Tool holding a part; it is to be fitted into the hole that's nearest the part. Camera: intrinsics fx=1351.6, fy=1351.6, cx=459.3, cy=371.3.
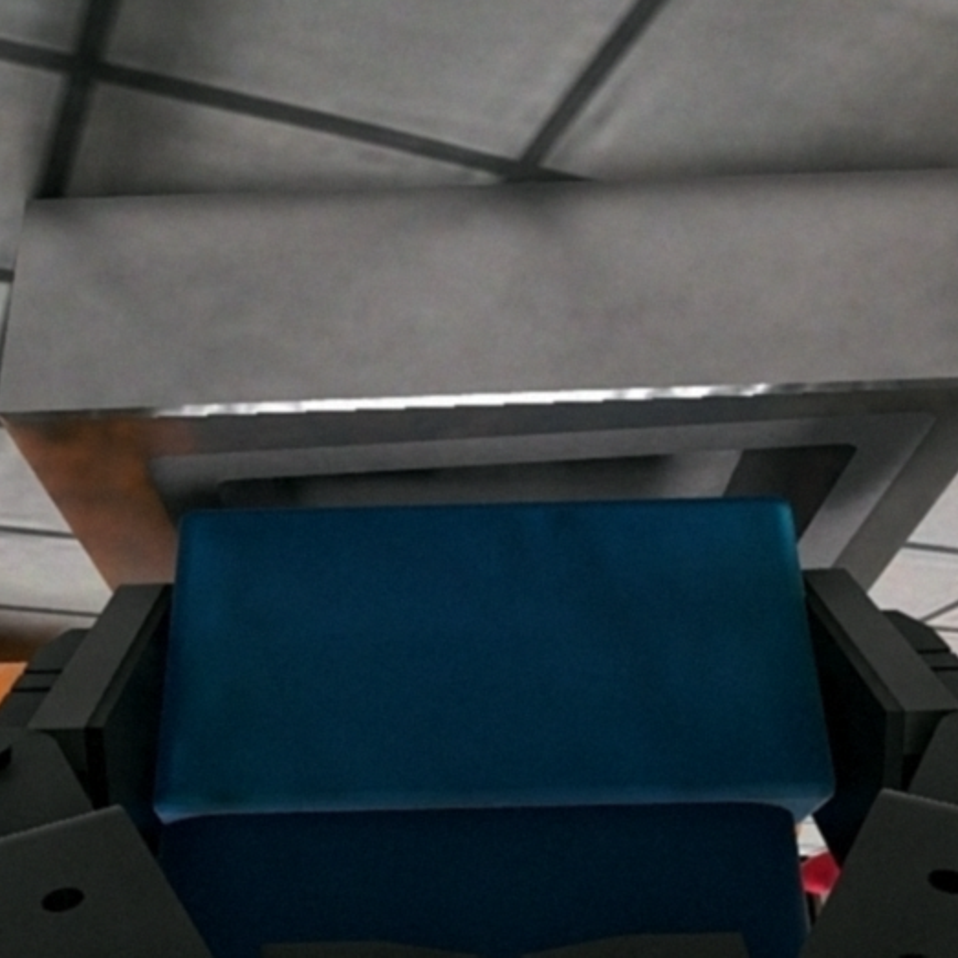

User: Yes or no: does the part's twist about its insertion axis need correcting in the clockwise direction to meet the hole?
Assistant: No
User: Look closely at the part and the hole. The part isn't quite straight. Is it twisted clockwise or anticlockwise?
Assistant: clockwise
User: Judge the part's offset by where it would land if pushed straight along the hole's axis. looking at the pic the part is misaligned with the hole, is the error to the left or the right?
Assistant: to the left
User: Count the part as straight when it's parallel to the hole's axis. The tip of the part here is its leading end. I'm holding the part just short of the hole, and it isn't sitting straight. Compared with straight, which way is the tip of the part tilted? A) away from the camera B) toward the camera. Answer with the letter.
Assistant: A
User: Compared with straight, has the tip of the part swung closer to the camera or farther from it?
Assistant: farther
